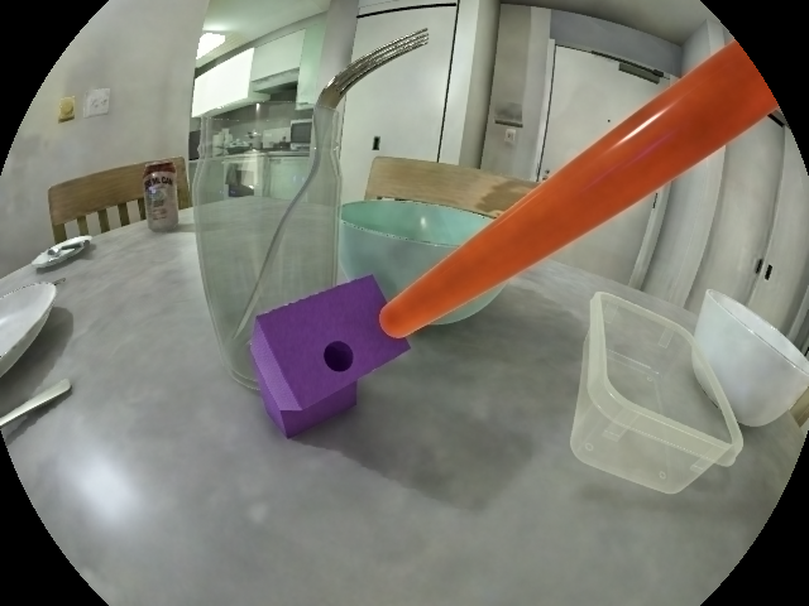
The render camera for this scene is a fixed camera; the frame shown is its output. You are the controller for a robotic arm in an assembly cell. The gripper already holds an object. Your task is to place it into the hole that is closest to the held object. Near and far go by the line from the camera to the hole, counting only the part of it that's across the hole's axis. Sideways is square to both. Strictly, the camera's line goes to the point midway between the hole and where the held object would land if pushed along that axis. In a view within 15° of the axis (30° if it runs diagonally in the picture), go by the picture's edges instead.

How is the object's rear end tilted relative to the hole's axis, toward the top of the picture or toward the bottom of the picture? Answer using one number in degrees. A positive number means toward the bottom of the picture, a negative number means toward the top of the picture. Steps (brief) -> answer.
Leading end at (395, 320)
30 mm back along its center line: (490, 257)
If it were straight, that would be at (493, 262)
The difference has a component of 5.9 px toward the top of the picture
At about 6.68 px/mm, that's 5.9 / 6.68 = 0.9 mm
Its rear end leans asin(0.9 / 30) = 2° that way, so its leading end points toward the bottom of the picture
Answer: -2
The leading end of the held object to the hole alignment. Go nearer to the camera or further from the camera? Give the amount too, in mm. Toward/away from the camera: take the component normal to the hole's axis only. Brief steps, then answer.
Leading end at (395, 320), hole at (338, 356)
Gap along the axis ≈ 24.5 mm
Pushed straight in, it lands at (355, 344)
Its miss has a component of 19.9 px further from the camera
Scale that way ≈ 3.12 px/mm
Offset = 19.9 / 3.12 = 6.4 mm
Answer: 6.4 mm nearer
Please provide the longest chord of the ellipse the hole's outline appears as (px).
31
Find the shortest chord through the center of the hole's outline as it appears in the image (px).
29
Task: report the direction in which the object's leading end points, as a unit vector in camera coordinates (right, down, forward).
[-0.50, 0.36, 0.79]
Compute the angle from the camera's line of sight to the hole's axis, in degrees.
21
